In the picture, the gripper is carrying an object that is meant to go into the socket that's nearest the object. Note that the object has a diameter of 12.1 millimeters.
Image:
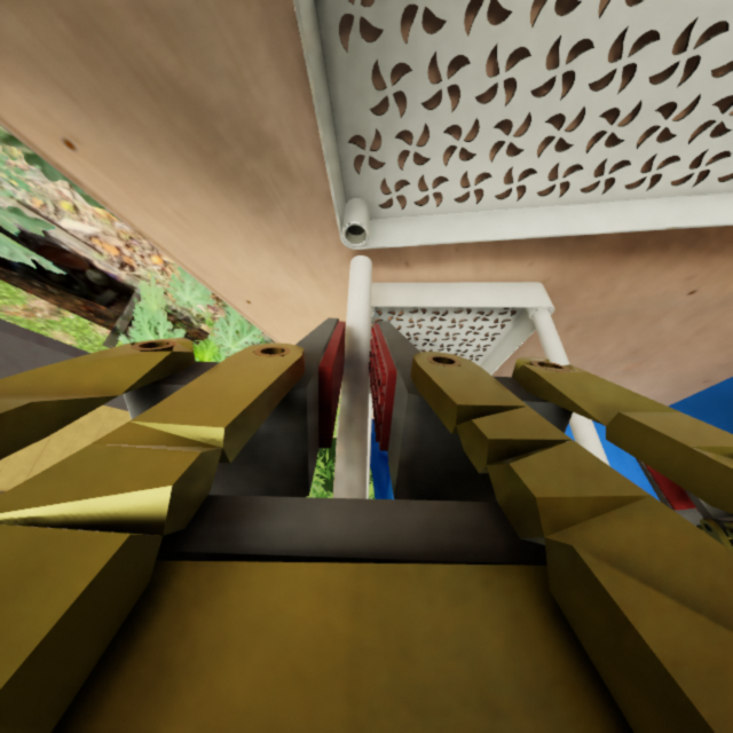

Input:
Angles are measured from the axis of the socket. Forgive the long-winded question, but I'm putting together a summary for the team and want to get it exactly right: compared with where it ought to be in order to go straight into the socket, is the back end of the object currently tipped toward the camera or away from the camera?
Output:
Away
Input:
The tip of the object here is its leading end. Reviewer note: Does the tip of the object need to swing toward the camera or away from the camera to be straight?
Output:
The tip needs to swing 3° away from the camera.
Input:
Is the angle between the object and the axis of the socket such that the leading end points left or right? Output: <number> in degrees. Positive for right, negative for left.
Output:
0
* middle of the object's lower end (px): (361, 263)
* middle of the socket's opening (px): (355, 235)
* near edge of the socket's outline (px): (355, 225)
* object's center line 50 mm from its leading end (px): (357, 342)
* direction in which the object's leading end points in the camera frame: [0.03, -0.91, 0.41]
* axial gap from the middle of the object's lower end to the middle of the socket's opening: 24 mm
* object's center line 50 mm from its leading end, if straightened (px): (358, 338)
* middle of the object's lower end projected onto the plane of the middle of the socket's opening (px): (362, 236)
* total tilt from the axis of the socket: 3 degrees
